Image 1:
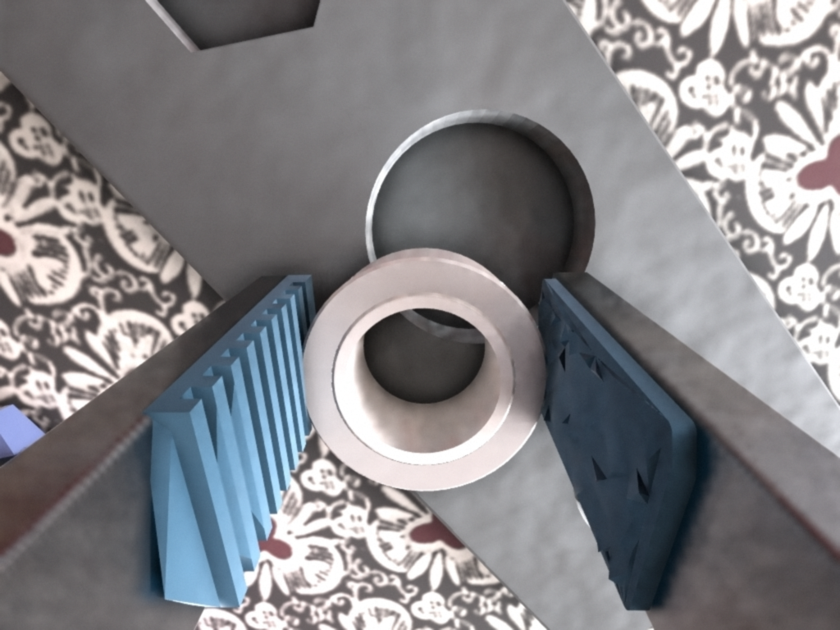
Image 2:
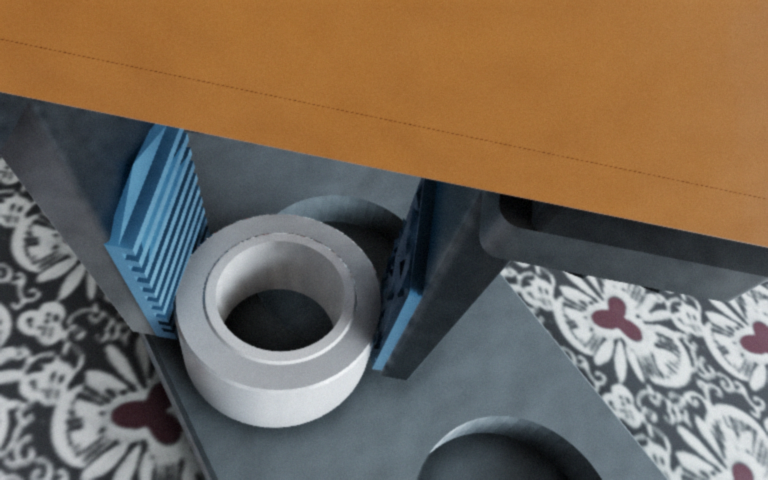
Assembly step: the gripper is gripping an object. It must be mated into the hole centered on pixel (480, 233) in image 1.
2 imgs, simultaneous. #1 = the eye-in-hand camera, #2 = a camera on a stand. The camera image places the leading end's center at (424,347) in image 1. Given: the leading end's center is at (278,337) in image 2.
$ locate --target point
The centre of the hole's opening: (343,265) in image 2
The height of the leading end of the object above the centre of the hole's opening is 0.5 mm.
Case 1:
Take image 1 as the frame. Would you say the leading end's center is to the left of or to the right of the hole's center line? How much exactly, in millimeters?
Left, 11 mm
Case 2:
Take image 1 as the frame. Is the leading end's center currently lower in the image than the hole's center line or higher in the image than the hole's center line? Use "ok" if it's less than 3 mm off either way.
Lower
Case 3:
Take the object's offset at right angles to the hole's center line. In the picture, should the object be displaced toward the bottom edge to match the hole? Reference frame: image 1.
No
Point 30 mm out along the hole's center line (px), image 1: (514,244)
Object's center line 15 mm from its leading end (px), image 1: (423,374)
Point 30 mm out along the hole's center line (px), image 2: (363,183)
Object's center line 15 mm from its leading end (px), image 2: (281,302)
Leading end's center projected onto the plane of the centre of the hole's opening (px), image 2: (278,338)
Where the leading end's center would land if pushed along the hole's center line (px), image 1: (424,346)
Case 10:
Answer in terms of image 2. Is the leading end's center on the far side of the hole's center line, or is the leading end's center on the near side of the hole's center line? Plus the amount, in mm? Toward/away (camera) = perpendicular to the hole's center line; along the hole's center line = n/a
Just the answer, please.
Near side, 22 mm
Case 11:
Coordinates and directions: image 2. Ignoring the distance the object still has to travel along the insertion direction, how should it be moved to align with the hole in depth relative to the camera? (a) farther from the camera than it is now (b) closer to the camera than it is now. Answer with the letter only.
a
